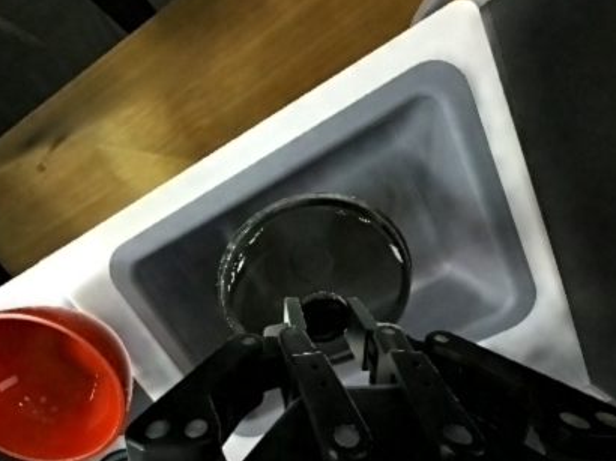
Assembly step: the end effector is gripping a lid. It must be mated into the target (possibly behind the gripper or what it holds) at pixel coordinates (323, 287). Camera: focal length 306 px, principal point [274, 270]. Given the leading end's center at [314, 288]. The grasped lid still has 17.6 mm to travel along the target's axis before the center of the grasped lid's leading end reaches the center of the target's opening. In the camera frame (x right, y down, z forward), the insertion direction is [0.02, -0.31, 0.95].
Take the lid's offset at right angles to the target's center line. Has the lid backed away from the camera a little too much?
No
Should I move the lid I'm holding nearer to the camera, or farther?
I should move it farther.
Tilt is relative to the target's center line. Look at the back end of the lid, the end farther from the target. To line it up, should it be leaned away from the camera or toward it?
Toward it
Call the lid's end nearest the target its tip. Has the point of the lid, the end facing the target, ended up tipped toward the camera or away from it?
Toward the camera
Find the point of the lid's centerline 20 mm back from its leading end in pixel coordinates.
[319, 305]
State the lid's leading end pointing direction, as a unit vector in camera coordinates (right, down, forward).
[-0.02, -0.44, 0.90]
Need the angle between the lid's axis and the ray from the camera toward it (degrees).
31
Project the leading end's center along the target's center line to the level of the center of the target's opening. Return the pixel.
[311, 278]
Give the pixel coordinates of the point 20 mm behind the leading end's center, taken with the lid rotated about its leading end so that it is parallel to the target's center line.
[317, 301]
